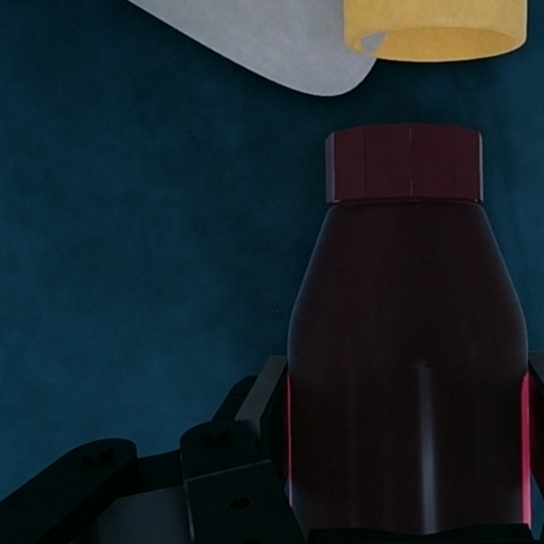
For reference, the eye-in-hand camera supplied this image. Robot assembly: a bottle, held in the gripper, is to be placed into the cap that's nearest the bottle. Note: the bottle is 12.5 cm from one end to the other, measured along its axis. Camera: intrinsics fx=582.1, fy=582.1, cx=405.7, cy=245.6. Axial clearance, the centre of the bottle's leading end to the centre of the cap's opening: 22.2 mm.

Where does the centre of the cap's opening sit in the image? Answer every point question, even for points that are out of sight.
[434, 45]

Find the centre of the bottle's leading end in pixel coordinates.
[404, 139]

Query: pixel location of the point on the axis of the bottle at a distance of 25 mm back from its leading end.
[405, 244]

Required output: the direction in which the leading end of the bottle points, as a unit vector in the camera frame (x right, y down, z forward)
[-0.02, -1.00, 0.00]

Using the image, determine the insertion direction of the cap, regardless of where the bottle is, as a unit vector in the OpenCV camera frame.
[-0.01, -0.99, -0.13]

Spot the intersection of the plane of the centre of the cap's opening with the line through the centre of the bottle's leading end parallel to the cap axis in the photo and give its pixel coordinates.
[403, 42]

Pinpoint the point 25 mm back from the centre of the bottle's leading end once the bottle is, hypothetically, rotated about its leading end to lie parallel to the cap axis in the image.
[405, 243]

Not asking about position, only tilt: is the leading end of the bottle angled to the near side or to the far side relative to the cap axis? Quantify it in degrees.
7 degrees to the far side

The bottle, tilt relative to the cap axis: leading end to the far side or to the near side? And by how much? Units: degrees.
7 degrees to the far side

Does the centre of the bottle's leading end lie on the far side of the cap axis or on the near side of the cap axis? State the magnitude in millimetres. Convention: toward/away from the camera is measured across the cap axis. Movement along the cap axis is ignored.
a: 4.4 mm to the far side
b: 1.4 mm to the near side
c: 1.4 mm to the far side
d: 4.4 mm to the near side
d

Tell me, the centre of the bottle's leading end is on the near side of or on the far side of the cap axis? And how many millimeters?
4.4 mm to the near side

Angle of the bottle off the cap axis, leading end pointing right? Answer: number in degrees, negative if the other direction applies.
-1

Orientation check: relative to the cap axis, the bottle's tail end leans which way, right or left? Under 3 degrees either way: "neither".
neither
